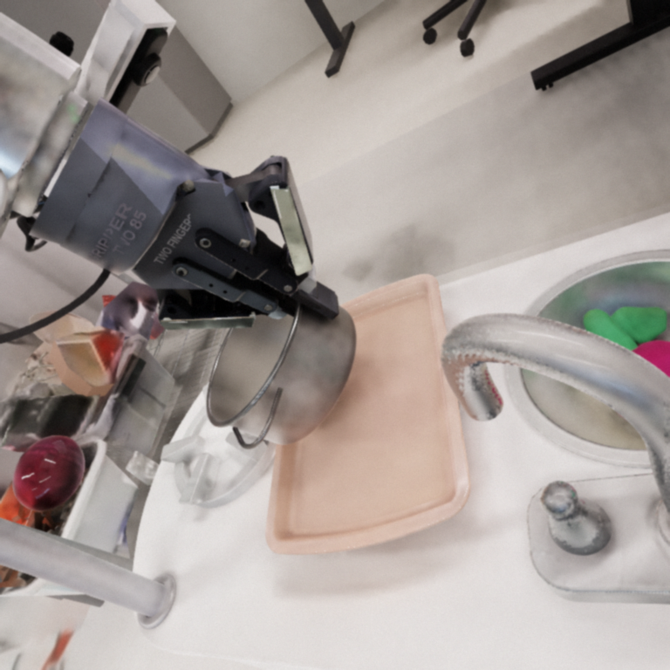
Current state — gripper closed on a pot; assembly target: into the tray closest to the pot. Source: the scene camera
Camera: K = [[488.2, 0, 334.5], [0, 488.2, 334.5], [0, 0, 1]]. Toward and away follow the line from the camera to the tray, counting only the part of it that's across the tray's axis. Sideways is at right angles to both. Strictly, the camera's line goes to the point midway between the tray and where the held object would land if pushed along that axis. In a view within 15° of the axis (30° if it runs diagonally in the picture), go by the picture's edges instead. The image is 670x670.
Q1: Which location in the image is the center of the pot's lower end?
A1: [311, 375]
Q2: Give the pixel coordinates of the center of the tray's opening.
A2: [357, 396]
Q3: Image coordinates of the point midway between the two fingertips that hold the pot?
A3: [330, 311]
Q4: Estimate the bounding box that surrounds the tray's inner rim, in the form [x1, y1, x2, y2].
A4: [269, 273, 460, 550]
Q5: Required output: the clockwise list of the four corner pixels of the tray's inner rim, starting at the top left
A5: [296, 330], [427, 273], [460, 511], [269, 550]
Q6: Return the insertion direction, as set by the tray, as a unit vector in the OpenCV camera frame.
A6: [0.55, 0.58, 0.60]
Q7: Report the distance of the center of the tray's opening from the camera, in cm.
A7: 37.2 cm
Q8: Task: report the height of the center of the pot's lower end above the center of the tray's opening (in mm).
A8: 25
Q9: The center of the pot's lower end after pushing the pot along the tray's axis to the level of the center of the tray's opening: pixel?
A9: [329, 392]
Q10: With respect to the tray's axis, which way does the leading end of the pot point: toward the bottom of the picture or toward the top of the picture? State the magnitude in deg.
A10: 14° up
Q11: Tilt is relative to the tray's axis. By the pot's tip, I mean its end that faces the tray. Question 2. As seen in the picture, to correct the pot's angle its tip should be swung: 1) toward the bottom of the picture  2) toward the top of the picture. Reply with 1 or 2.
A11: 1
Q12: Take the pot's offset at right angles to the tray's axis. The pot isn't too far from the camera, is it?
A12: Yes, it is.
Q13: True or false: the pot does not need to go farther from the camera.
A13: True
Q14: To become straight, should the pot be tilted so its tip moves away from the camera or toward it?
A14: It should be tilted so its tip moves away from the camera.
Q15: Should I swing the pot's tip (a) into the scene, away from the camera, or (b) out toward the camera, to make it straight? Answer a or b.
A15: a
